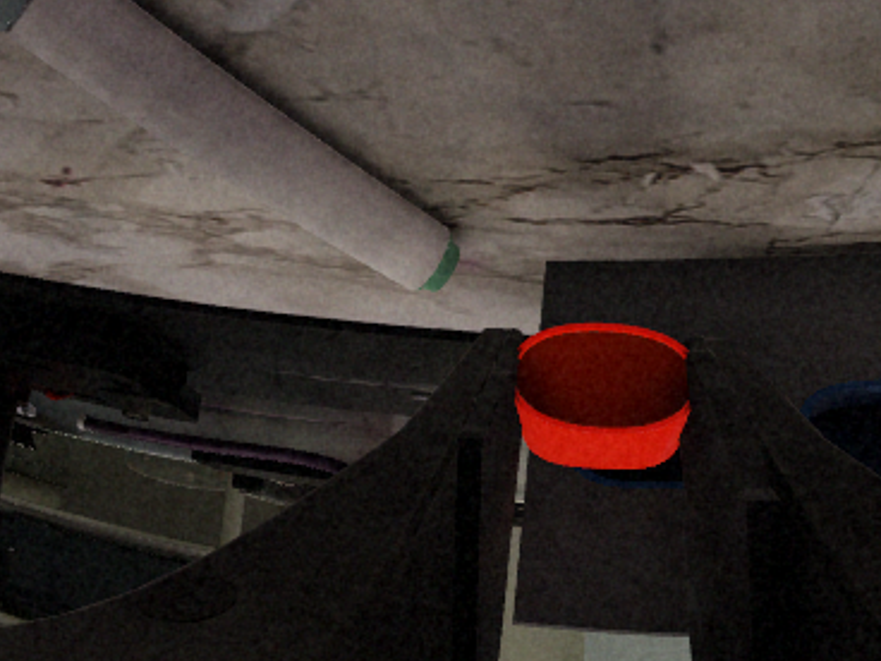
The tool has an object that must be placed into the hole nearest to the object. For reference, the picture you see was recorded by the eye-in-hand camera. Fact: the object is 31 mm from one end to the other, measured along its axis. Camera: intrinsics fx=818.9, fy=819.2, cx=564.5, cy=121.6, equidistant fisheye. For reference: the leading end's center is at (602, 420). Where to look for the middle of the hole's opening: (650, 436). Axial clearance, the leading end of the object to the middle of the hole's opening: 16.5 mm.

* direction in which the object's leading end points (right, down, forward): [0.03, 0.52, 0.85]
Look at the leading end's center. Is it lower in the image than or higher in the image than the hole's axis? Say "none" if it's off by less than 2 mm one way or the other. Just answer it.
none
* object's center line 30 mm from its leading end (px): (604, 378)
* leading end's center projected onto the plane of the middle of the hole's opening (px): (616, 435)
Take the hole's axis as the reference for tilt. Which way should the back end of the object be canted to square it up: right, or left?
It should be canted left.
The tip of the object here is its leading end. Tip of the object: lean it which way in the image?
Right
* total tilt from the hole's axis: 10°
